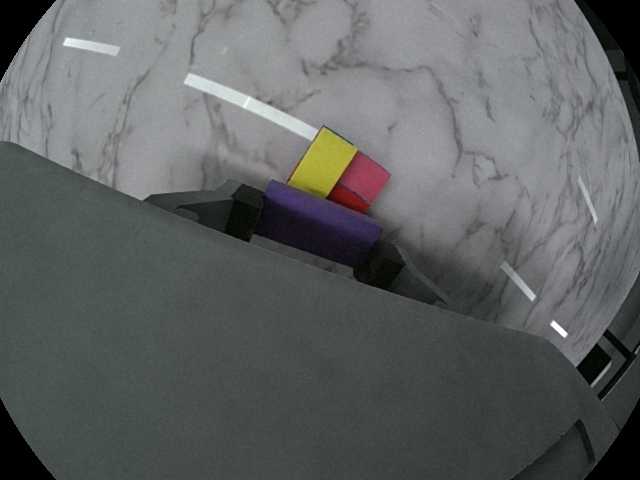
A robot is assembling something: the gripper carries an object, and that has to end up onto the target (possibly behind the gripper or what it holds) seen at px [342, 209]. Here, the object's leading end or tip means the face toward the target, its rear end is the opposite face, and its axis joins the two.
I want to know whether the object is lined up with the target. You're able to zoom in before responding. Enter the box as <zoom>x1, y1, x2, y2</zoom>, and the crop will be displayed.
<zoom>240, 110, 430, 300</zoom>
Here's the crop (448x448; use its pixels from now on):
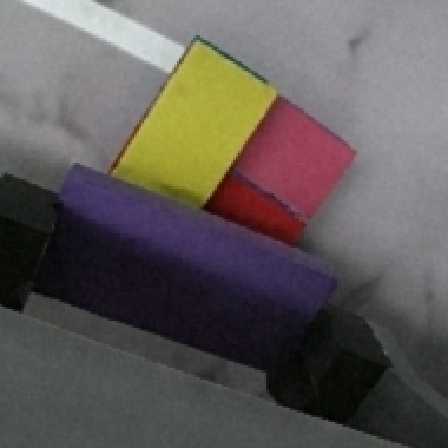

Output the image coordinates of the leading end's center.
[182, 265]

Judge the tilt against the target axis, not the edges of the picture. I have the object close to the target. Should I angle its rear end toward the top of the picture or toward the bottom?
Top

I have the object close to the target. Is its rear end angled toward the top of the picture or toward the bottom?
Bottom

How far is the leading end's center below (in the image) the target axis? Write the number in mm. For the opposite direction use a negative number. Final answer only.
-4.4

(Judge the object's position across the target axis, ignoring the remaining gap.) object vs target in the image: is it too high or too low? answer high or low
high

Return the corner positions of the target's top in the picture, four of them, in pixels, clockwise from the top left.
[222, 167], [308, 224], [258, 295], [172, 243]

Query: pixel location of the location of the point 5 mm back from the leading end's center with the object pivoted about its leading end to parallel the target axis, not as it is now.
[183, 275]

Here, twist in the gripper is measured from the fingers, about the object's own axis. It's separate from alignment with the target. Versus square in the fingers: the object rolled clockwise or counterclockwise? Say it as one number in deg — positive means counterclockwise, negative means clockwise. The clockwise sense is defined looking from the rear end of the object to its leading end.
+1

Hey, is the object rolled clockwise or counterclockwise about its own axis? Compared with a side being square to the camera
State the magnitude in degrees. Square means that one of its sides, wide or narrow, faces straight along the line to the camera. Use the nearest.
Clockwise, 27 degrees

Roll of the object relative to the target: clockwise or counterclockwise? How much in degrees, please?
Counterclockwise, 9 degrees

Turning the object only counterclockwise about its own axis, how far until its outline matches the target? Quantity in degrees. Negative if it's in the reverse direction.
-9

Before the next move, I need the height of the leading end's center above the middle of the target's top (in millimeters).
35.6 mm

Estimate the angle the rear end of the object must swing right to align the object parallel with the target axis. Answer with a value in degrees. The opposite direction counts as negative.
0

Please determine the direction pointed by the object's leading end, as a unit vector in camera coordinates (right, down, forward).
[-0.04, -0.50, 0.86]

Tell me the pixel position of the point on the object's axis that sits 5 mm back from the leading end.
[183, 279]

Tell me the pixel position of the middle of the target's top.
[241, 233]
